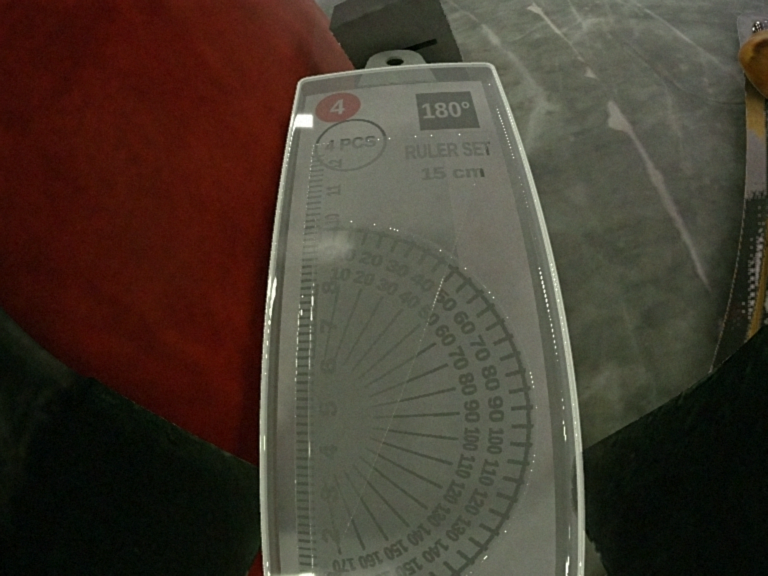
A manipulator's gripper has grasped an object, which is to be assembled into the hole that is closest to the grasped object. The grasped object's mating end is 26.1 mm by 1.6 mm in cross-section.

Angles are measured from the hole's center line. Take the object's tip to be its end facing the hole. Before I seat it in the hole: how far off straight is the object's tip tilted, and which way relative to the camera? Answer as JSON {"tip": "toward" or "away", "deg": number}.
{"tip": "toward", "deg": 2}
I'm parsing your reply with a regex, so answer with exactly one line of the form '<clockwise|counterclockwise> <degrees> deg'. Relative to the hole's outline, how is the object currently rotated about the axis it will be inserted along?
clockwise 18 deg
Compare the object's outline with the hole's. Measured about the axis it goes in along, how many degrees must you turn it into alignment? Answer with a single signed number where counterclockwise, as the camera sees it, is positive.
+18 degrees
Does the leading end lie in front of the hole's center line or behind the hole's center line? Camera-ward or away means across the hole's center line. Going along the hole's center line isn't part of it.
In front
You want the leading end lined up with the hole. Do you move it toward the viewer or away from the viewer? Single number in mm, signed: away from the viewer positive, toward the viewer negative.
2.2
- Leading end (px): (394, 51)
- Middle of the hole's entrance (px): (405, 51)
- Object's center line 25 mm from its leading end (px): (397, 87)
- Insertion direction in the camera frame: [-0.01, -0.91, 0.41]
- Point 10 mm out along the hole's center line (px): (406, 63)
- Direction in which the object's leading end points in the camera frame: [-0.02, -0.93, 0.38]
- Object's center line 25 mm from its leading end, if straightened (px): (396, 86)
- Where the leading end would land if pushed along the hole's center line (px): (394, 47)
